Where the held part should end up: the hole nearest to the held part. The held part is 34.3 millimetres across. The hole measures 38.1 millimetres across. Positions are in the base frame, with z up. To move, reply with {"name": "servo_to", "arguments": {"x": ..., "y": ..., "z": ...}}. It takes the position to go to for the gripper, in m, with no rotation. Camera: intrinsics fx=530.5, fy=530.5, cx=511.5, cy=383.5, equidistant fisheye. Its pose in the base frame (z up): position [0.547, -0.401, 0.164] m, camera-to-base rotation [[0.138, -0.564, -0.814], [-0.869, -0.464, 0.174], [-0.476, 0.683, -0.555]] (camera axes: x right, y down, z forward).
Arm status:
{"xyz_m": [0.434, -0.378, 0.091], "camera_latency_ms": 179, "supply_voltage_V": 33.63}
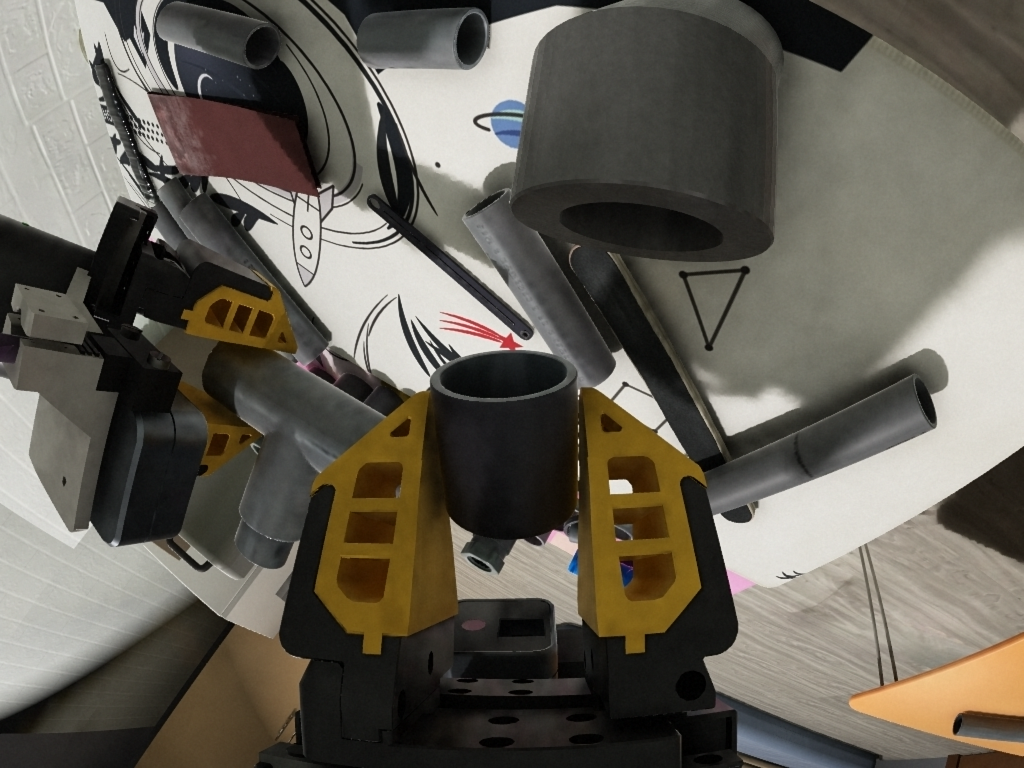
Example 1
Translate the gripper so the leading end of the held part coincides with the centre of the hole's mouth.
{"name": "servo_to", "arguments": {"x": 0.463, "y": -0.391, "z": 0.058}}
